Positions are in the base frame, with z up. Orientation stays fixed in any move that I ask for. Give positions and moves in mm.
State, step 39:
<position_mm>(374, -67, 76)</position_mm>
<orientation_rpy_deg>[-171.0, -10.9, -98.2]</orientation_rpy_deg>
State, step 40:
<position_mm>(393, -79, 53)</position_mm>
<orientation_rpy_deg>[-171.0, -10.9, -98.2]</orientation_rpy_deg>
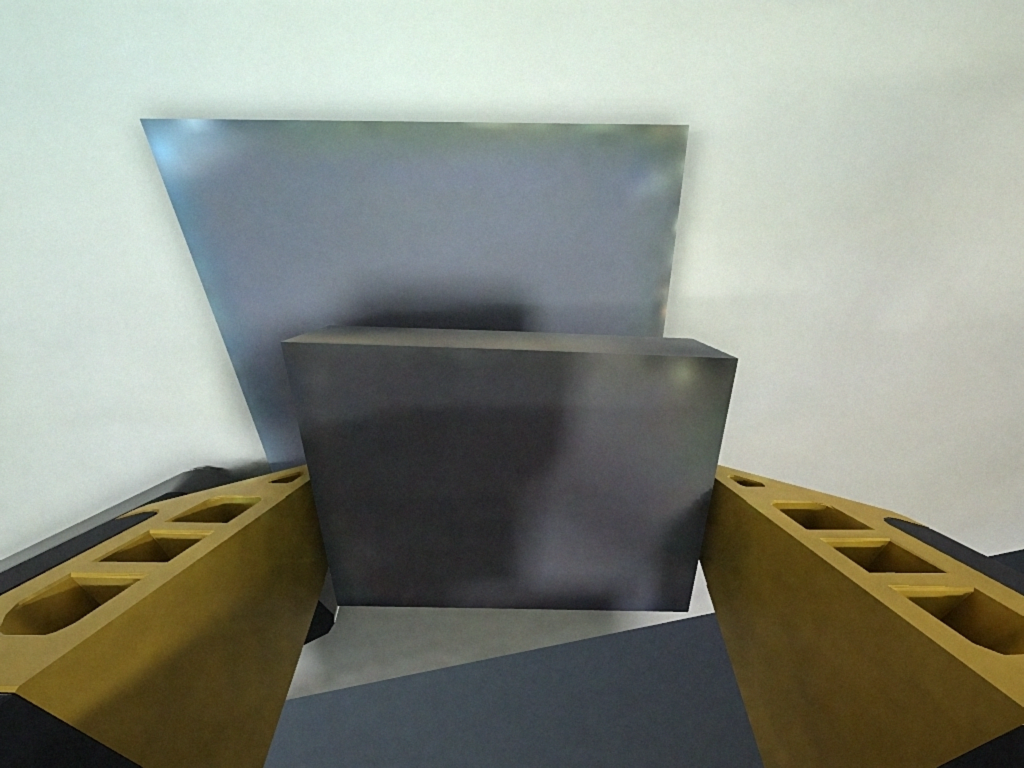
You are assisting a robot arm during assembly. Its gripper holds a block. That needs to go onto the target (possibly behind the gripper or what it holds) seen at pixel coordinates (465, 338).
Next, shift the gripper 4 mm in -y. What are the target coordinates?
(393, -83, 53)
